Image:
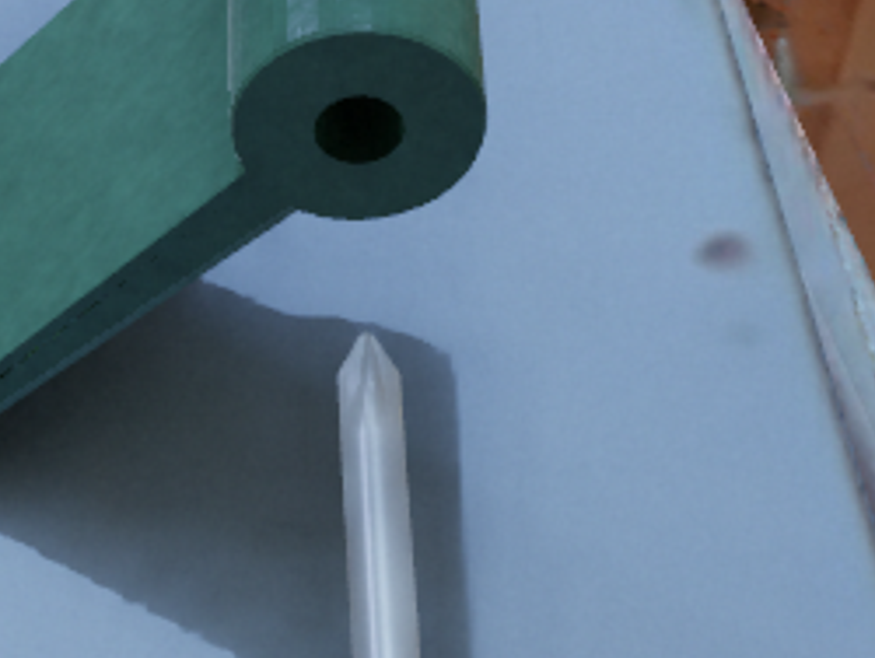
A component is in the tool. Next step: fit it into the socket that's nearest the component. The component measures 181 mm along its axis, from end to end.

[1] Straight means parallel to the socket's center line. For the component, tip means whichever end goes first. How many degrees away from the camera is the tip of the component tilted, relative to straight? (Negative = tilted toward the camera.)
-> 5°
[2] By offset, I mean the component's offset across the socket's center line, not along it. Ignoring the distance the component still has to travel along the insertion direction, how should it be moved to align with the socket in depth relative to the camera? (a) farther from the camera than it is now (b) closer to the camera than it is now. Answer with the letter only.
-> a
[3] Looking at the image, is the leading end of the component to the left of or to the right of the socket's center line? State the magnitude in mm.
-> left, 0.2 mm
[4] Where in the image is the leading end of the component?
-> [366, 333]
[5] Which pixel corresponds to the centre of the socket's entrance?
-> [359, 130]
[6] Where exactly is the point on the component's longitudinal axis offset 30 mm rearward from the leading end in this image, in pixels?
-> [382, 623]
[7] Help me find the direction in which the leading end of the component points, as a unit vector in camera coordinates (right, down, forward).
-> [-0.04, -0.81, 0.59]
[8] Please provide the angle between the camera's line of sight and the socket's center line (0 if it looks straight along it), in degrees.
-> 44 degrees
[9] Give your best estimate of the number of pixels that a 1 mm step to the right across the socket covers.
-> 11.9
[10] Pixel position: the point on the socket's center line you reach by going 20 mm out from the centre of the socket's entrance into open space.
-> [368, 310]
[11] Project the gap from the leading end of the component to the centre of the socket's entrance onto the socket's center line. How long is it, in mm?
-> 23.9 mm
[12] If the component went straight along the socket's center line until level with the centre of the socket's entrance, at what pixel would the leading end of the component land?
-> [355, 115]
